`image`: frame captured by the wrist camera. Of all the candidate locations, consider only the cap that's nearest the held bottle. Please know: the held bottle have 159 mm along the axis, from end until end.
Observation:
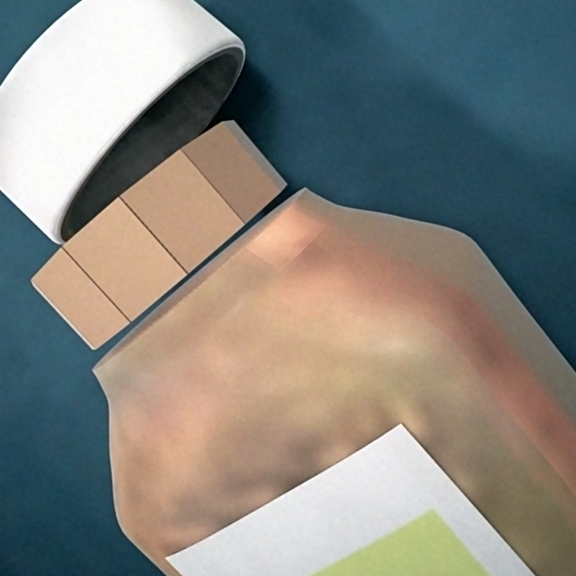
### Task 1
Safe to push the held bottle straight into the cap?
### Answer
No. Tilt the held bottle's rear end 7.1 degrees up in the image and 5.5 degrees closer to the camera, pivoting on its leading end. Shift the held bottle 0.008 m up in the image and 0.010 m farther from the camera. Then push it straight in.
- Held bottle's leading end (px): (135, 201)
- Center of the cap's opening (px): (156, 147)
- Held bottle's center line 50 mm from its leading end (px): (362, 458)
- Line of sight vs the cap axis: 77.4 degrees
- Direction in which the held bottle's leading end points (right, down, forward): [-0.64, -0.76, -0.14]
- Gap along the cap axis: 0.005 m
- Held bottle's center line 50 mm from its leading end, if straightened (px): (398, 436)
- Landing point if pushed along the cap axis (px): (107, 176)
